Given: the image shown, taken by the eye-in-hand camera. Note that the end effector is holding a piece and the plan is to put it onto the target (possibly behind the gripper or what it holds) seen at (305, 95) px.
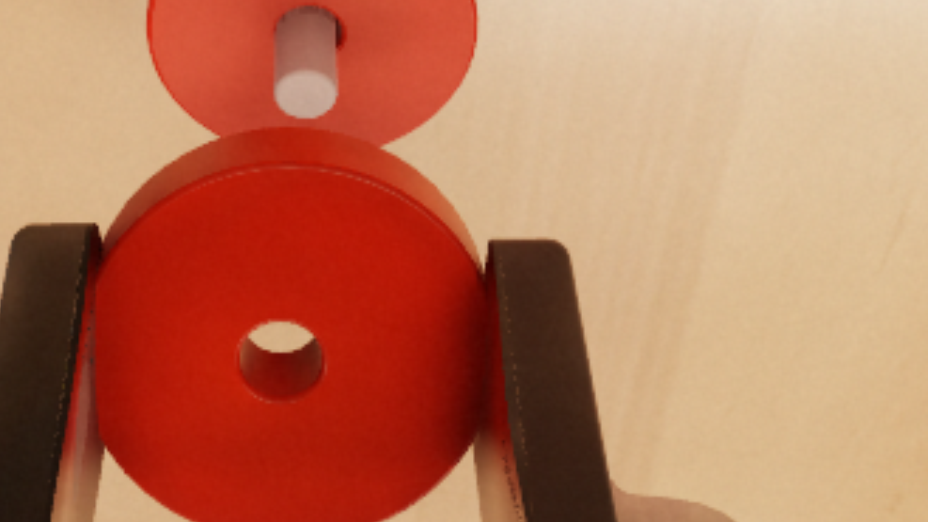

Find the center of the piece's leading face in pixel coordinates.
(288, 314)
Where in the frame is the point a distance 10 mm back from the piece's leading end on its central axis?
(288, 360)
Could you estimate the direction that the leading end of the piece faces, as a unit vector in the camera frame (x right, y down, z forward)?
[-0.03, -0.35, 0.94]
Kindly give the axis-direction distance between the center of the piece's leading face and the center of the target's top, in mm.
34.4
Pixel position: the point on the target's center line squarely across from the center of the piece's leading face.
(308, 329)
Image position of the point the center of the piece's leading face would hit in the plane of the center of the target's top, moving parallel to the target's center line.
(288, 81)
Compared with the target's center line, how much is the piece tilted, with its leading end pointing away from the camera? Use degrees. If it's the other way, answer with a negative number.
22
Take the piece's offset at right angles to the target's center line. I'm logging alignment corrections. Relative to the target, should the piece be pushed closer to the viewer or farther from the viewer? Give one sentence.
It should be pushed farther from the viewer.
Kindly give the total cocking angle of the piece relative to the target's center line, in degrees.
22
